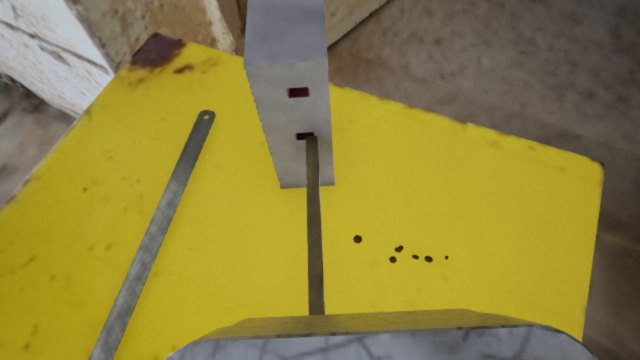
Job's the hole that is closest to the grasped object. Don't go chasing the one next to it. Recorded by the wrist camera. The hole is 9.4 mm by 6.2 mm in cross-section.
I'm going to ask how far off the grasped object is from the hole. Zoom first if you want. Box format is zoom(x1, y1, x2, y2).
zoom(250, 110, 350, 210)
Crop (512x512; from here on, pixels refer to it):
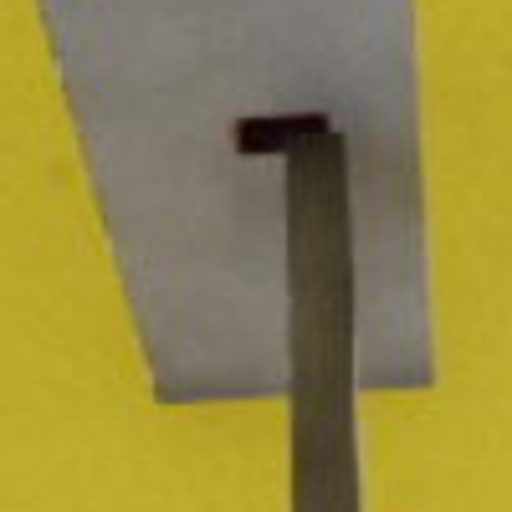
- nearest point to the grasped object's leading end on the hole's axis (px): [282, 142]
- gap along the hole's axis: 1.0 mm
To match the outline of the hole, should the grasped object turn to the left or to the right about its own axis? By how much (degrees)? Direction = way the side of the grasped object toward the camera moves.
Can't tell exactly from this view: probably between 26° left and 7° right. I'd look again from closer, or from another side.
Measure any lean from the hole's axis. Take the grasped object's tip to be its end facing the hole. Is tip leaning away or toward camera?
away
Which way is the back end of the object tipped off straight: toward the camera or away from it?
The back end is tipped toward the camera.
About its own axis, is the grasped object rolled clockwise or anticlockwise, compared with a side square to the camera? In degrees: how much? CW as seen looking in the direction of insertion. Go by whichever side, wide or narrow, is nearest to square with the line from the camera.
Hard to tell from this view: probably between 9° clockwise and 25° anticlockwise. I'd look again from closer, or from another side.
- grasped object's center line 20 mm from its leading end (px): [320, 302]
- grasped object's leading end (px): [316, 141]
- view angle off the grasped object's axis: 50°
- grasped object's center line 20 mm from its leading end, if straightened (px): [322, 312]
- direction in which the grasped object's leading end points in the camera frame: [-0.03, -0.83, 0.56]
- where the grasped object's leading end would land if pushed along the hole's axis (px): [315, 133]
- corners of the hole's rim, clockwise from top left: [232, 119], [325, 113], [330, 148], [238, 155]
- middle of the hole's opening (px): [281, 134]
